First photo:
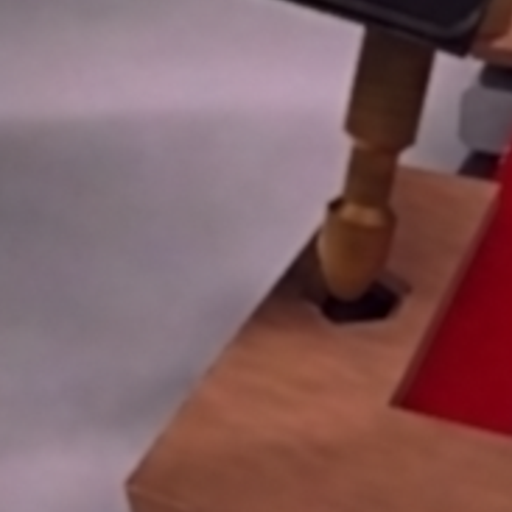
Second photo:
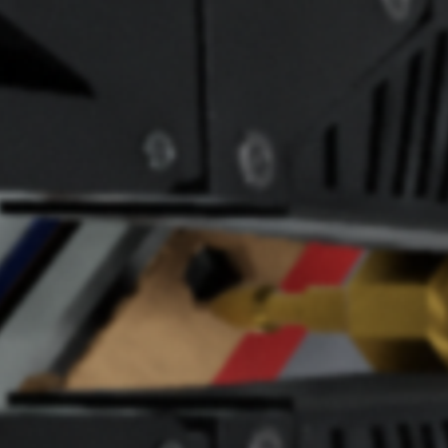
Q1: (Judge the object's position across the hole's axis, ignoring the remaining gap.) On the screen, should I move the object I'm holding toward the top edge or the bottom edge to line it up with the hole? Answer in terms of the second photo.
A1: top
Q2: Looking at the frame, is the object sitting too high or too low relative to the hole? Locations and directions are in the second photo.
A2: Too low
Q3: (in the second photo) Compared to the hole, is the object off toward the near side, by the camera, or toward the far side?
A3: Toward the near side, 0.7 mm.
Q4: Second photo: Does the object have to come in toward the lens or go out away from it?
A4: out
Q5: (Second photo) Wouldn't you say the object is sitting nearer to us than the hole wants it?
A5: Yes
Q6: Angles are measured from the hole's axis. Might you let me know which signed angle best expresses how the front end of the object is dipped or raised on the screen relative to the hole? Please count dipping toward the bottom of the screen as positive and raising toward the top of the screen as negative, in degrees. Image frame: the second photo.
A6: +14°
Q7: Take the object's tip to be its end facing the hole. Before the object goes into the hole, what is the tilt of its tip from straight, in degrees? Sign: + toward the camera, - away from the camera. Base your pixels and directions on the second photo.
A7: +10°
